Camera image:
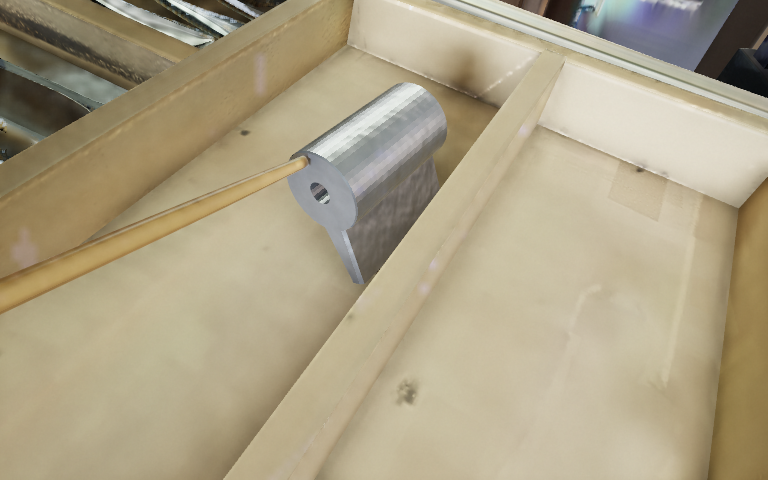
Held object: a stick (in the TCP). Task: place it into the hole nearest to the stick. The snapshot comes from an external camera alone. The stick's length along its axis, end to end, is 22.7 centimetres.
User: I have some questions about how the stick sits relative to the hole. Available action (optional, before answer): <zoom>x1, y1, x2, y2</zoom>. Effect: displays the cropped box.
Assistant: <zoom>190, 70, 360, 240</zoom>
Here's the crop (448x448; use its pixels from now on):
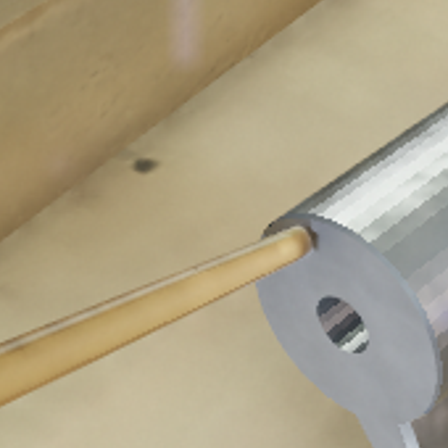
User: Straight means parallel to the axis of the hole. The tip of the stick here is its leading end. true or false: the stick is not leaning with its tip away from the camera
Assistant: true
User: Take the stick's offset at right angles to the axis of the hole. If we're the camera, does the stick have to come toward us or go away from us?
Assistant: away from us
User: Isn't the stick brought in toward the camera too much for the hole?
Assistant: Yes
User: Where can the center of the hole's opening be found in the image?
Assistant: (342, 325)
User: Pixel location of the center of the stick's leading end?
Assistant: (302, 240)
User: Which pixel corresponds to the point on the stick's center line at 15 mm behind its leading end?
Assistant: (178, 295)
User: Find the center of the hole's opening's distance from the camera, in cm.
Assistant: 14.7 cm
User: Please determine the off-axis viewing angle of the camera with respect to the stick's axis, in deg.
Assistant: 59.3°
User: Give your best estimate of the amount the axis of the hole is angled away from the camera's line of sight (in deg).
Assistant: 56.5°
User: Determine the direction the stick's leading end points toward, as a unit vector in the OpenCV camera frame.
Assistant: [0.70, -0.43, 0.56]
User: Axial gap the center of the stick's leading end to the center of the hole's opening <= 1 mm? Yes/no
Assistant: yes
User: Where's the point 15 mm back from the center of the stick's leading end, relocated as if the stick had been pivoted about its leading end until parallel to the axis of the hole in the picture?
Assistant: (196, 316)
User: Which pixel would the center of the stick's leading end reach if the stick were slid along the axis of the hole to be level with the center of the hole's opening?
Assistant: (309, 236)
